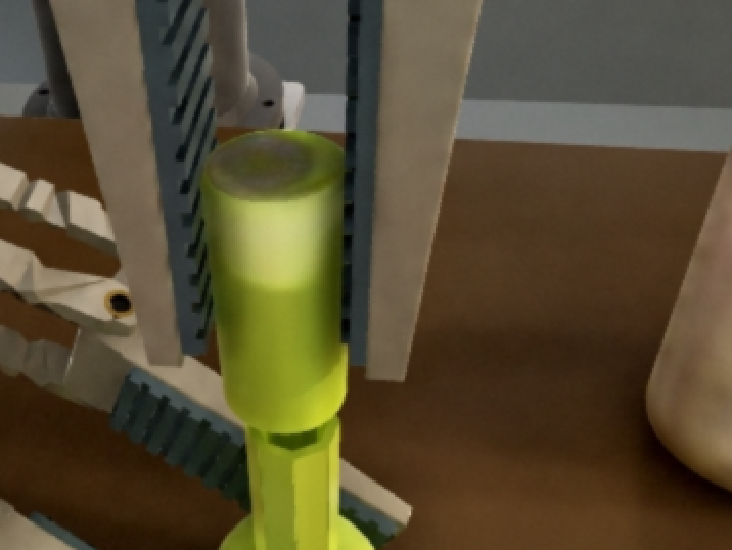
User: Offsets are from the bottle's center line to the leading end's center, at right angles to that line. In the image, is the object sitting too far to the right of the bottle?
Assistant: No
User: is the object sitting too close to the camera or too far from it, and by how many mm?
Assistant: too far from the camera, 3.0 mm
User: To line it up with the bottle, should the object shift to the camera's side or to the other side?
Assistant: the camera's side
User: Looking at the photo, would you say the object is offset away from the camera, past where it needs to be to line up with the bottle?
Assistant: Yes
